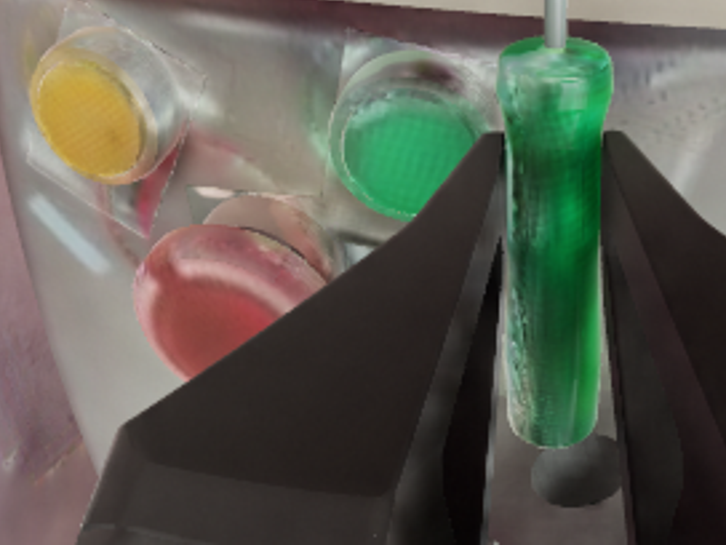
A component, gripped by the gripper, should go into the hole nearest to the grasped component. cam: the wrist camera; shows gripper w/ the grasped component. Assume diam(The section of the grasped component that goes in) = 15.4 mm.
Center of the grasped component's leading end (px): (552, 431)
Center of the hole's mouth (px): (580, 469)
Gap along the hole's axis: 12.1 mm
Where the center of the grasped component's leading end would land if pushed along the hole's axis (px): (567, 470)
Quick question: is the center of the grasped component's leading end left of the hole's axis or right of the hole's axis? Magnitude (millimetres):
Left, 2.3 mm
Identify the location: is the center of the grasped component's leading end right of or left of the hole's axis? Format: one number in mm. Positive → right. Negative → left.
-2.3
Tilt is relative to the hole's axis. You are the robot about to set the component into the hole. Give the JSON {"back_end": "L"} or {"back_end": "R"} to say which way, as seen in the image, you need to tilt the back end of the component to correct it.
{"back_end": "L"}
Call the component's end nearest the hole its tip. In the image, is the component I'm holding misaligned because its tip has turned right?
No
